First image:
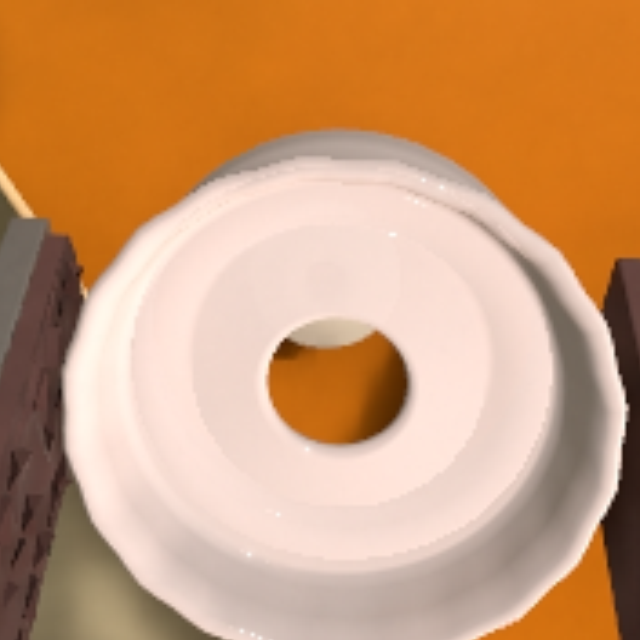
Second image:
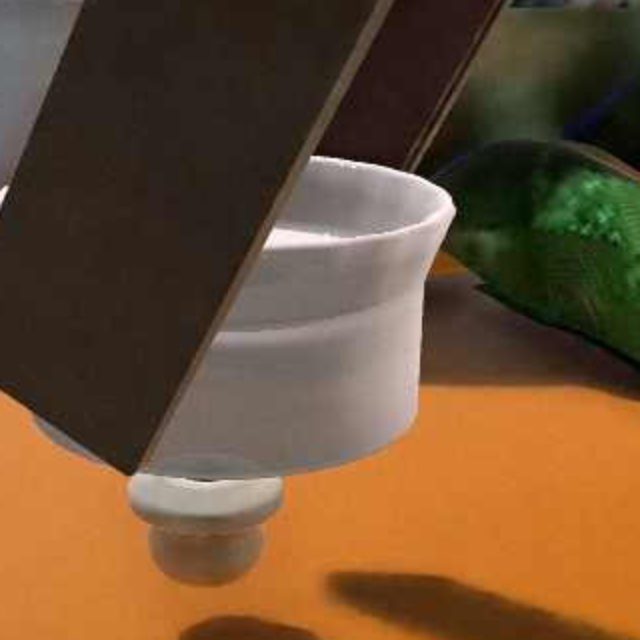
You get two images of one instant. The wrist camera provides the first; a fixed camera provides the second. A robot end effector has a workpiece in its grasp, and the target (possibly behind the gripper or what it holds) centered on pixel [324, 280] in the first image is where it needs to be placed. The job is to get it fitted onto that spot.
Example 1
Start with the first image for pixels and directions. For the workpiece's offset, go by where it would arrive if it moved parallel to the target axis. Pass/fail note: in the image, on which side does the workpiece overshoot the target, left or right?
Right

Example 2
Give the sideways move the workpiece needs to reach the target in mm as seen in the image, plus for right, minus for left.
-1.6 mm

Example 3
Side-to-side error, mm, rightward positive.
1.6 mm

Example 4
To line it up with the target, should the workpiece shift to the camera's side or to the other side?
the camera's side

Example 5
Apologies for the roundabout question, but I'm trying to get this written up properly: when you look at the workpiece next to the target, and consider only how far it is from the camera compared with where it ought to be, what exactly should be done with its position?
Move it closer to the camera

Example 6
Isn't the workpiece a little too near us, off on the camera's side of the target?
No
